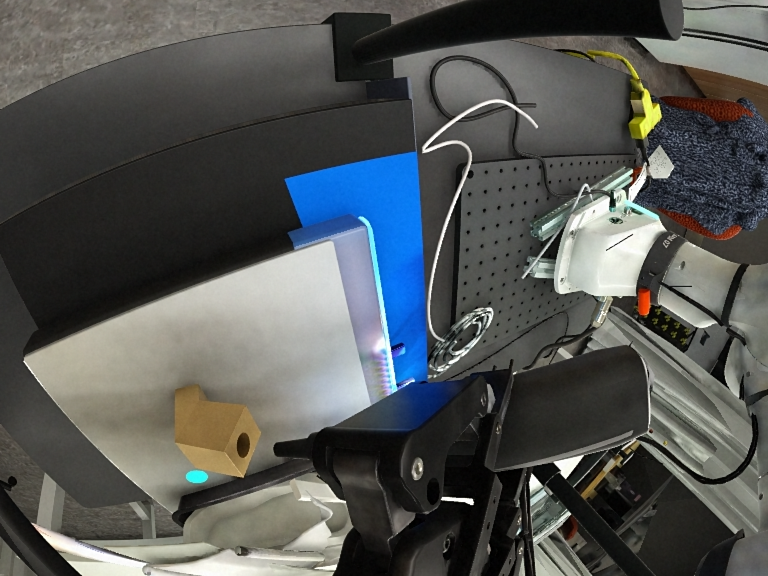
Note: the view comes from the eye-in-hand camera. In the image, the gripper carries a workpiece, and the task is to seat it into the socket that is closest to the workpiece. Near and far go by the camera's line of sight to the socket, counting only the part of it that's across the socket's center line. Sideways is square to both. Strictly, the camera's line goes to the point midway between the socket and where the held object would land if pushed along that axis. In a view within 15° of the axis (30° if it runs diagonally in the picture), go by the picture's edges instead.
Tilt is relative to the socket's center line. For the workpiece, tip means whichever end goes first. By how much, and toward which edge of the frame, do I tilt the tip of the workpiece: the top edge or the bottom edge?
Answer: 6° toward the top edge

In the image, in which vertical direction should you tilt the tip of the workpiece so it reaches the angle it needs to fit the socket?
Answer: Up

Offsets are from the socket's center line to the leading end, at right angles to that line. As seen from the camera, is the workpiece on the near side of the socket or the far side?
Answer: near

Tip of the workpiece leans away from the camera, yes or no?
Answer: Yes

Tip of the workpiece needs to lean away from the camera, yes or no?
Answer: No
